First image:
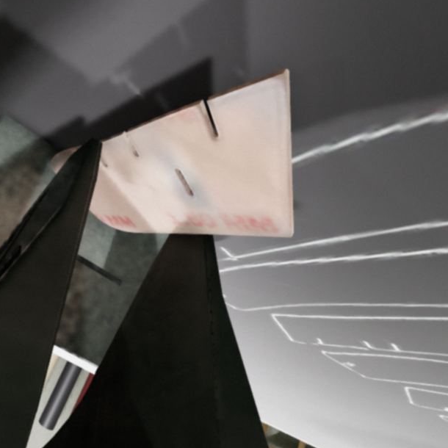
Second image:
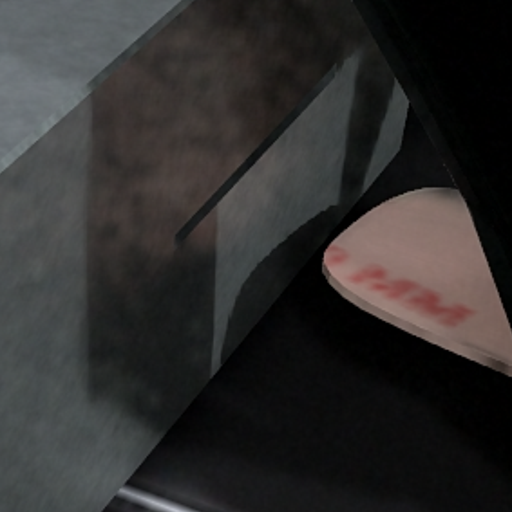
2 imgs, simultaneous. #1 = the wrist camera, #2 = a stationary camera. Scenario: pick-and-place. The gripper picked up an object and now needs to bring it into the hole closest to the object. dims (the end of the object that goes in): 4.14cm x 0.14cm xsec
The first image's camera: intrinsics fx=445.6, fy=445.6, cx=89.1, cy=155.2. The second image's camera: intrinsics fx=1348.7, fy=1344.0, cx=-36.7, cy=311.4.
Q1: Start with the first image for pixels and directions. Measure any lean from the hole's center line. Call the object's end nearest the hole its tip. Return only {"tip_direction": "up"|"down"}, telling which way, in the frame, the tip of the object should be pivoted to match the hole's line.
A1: {"tip_direction": "down"}

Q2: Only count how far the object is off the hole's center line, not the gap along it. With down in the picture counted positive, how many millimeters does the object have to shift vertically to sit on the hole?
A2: 23 mm

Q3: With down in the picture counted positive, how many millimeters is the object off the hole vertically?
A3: -23 mm

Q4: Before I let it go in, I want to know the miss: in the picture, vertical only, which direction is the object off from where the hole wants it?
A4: Up

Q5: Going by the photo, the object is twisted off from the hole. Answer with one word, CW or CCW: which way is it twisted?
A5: CW

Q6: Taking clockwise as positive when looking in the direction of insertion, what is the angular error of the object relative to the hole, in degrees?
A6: 12°
